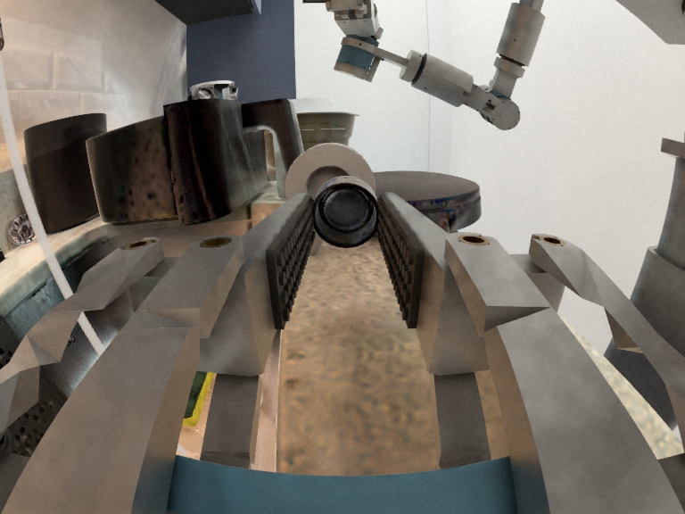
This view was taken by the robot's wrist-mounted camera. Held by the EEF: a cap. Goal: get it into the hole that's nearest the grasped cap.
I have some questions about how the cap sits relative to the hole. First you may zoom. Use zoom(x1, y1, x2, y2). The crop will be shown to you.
zoom(270, 120, 430, 280)
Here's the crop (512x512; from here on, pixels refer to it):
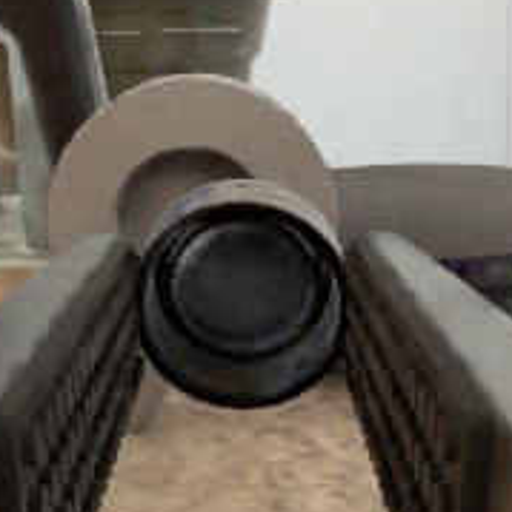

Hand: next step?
Swing the cap's rear end 3.7° up in the image, pivoting on its leading end. Shift the cap 9.8 mm left and 2.8 mm down in the image. Then push it straight in.
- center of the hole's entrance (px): (190, 224)
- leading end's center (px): (242, 275)
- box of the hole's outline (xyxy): [112, 146, 270, 298]
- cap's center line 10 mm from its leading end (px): (242, 299)
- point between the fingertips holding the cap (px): (242, 312)
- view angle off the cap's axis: 18.8°
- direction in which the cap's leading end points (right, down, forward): [0.01, -0.48, 0.88]

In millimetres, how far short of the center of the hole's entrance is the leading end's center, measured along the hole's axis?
Hard to tell from nearly end-on: probably 38 to 58 mm. A look from the side would help.
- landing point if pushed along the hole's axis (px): (241, 210)
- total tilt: 3.7°
